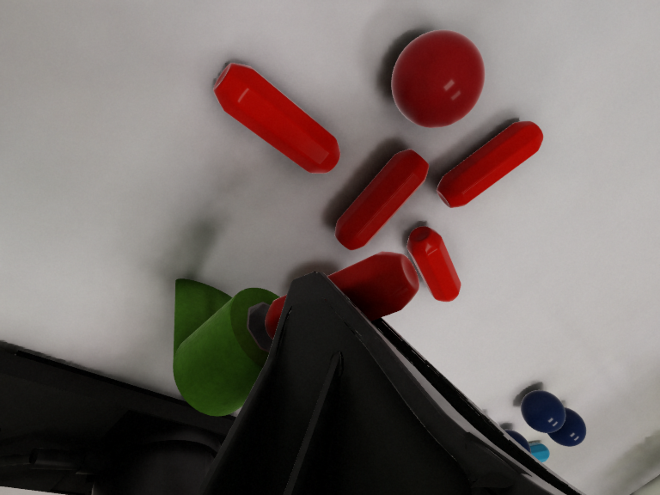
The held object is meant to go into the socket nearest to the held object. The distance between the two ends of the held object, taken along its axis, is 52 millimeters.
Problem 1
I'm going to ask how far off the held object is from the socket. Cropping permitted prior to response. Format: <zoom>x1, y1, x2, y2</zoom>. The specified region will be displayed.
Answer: <zoom>220, 160, 490, 430</zoom>
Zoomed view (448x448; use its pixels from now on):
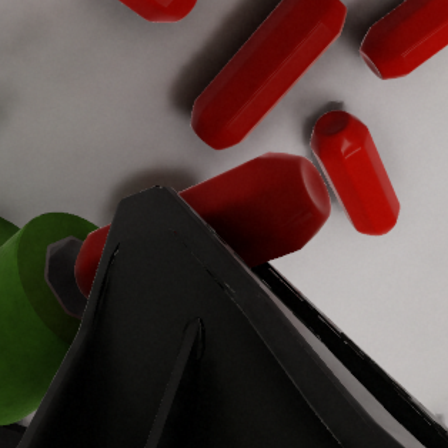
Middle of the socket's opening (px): (84, 279)
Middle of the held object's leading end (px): (93, 277)
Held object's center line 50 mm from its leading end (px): (305, 190)
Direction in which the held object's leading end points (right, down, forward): [-0.79, 0.39, 0.48]
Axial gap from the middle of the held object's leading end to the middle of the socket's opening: 2.0 mm
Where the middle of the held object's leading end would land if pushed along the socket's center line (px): (87, 281)
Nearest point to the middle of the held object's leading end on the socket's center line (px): (90, 275)

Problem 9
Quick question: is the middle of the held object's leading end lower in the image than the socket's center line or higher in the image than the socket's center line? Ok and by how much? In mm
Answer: Lower, 0.7 mm

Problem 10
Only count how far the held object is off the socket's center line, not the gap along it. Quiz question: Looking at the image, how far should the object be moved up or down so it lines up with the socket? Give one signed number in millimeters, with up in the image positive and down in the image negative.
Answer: +0.7 mm

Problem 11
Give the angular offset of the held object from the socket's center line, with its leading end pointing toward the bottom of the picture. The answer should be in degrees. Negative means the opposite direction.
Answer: -11.8

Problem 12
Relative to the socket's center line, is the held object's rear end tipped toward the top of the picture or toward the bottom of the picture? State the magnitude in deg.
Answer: Down, 11.8 degrees
